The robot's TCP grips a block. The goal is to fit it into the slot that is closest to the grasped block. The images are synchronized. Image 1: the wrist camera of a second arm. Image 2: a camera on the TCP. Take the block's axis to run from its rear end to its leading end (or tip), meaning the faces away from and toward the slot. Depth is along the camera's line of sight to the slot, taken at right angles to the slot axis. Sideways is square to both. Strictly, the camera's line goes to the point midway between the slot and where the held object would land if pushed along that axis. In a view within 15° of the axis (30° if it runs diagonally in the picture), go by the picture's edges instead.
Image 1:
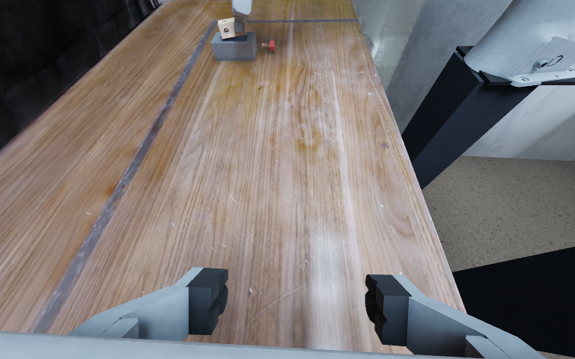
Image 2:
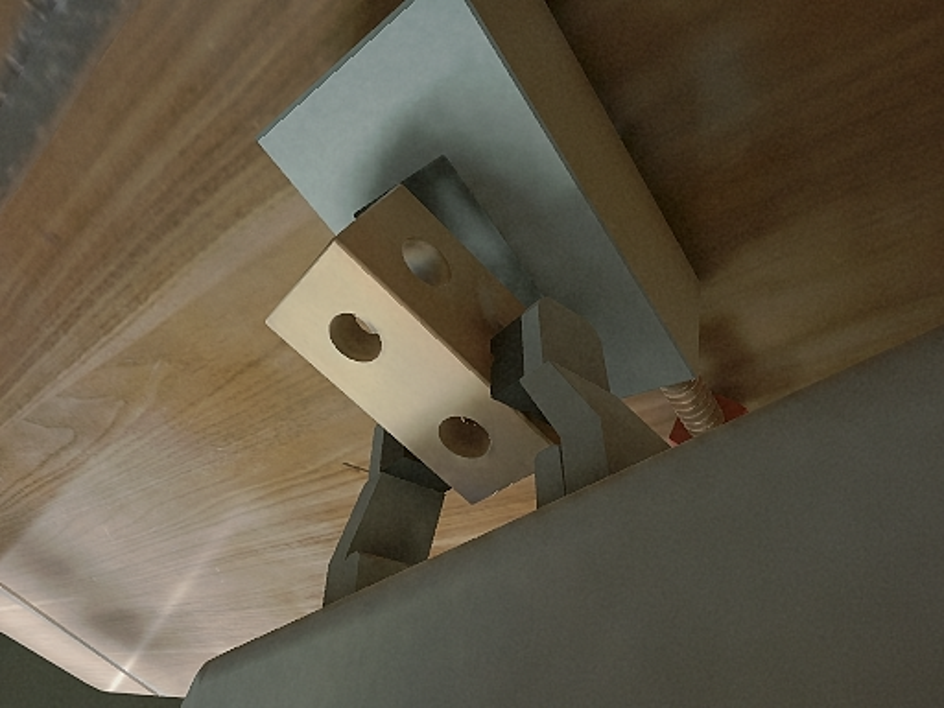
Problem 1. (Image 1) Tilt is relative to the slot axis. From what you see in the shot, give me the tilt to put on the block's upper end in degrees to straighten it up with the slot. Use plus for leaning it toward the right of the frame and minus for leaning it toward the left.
4°

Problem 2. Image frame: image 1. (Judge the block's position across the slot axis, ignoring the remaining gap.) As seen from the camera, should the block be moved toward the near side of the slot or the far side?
far

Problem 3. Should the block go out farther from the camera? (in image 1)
Yes

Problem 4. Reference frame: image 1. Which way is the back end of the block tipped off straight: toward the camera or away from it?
The back end is tipped away from the camera.

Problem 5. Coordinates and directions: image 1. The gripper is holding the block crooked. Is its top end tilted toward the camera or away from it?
away

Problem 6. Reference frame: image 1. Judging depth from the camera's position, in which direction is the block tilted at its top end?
Away from the camera's position
